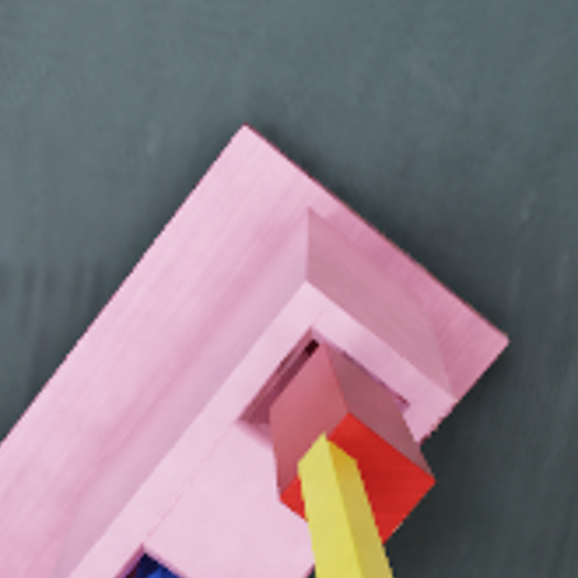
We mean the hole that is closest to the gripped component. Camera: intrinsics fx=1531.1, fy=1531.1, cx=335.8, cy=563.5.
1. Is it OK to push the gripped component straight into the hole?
No. Swing the gripped component's back end 3 degrees left and 4 degrees away from the camera, pivoting on its leading end. Move the gripped component 2 mm left and 6 mm away from the camera. Then push it straight in.
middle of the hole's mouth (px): (321, 414)
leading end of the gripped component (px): (330, 402)
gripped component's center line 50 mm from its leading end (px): (351, 472)
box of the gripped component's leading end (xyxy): [268, 340, 392, 463]
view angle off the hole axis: 16 degrees
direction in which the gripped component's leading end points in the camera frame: [-0.06, -0.29, 0.95]
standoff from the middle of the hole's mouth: 13 mm
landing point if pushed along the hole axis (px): (329, 382)
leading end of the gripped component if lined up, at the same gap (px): (321, 435)
